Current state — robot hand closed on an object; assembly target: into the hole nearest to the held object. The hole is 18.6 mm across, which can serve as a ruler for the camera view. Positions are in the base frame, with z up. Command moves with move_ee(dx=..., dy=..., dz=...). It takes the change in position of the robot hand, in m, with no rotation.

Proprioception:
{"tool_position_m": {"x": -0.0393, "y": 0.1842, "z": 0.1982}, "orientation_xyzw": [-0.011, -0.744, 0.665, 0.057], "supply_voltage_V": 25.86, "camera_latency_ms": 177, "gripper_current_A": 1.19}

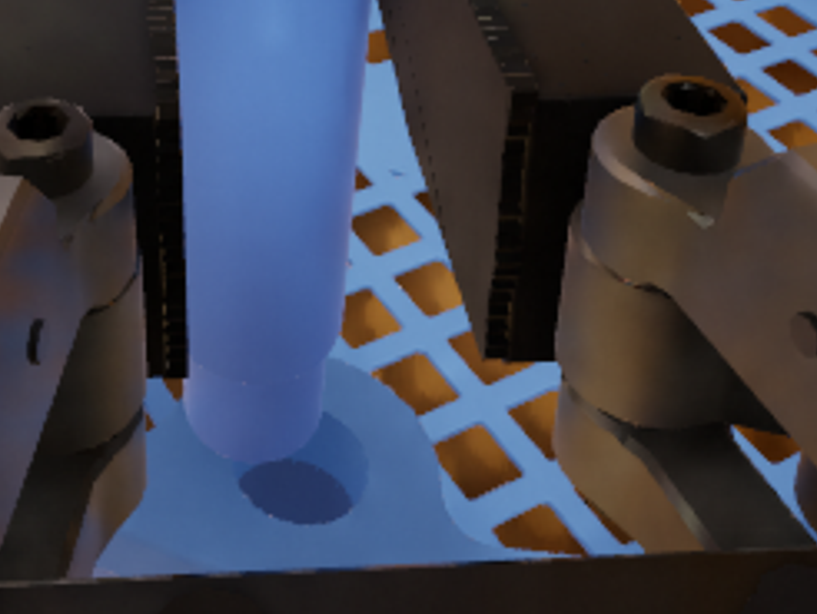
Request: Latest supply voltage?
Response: 25.86 V
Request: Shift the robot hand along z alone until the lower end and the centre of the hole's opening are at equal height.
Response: move_ee(dx=0.0000, dy=0.0000, dz=-0.0147)
